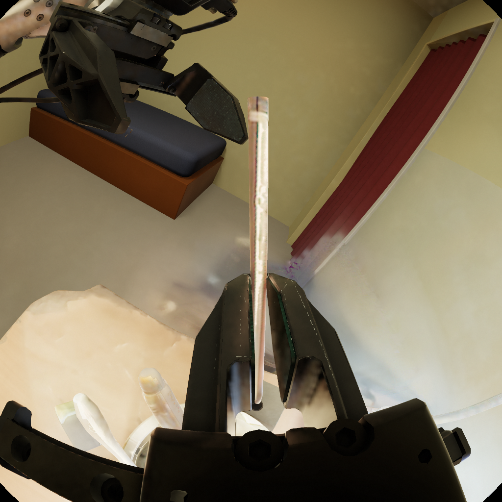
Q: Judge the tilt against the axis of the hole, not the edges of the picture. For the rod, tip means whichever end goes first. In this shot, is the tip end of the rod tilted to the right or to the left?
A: It's tilted to the right.

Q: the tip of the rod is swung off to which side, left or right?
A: right

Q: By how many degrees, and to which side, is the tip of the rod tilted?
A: 9° to the right

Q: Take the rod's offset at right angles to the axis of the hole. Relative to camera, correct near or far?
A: Near
